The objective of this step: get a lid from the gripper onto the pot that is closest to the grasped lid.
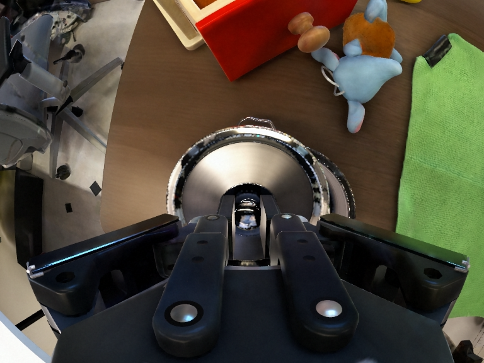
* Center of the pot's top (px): (283,219)
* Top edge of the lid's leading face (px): (248,137)
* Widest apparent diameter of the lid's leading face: 139 px
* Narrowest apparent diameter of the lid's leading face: 124 px
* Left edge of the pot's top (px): (209,217)
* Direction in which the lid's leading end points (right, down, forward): [0.01, -0.35, 0.94]
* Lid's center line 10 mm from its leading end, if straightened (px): (245,211)
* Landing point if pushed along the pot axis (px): (250,203)

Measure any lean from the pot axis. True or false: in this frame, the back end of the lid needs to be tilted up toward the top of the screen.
True

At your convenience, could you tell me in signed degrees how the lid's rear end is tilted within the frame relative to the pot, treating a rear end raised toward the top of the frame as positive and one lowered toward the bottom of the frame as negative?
-16°

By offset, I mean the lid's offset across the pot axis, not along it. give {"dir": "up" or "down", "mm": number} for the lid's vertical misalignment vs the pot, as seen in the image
{"dir": "up", "mm": 10.3}

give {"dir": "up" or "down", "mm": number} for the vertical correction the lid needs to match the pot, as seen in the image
{"dir": "down", "mm": 10.3}
